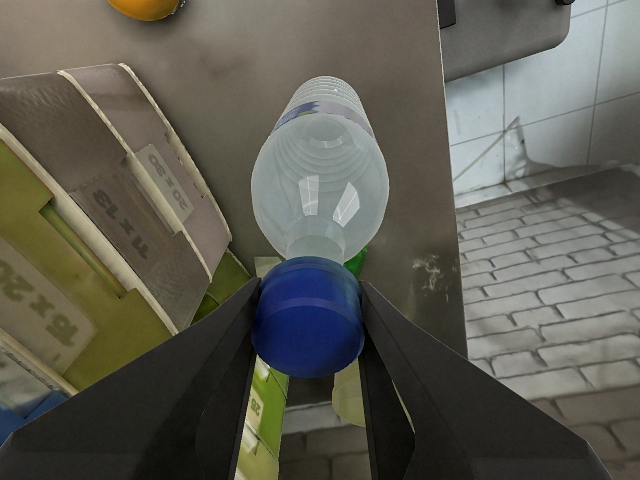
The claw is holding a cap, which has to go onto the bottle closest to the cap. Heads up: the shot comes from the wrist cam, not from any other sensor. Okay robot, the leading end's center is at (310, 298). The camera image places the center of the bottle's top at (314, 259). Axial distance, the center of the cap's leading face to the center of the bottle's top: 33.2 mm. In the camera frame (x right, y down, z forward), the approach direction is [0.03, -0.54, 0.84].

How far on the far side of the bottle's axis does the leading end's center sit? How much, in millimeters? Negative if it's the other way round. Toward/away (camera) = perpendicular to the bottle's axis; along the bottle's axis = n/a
-7.6
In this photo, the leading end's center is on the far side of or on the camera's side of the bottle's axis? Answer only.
camera's side
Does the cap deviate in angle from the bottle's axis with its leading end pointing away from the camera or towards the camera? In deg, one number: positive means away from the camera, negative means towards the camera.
2
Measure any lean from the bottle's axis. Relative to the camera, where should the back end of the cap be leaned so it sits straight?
Away from the camera
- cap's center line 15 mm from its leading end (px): (308, 331)
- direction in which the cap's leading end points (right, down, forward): [0.01, -0.51, 0.86]
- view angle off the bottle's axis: 36 degrees
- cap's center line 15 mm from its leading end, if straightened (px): (307, 333)
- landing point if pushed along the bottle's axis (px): (314, 245)
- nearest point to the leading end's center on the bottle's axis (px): (310, 314)
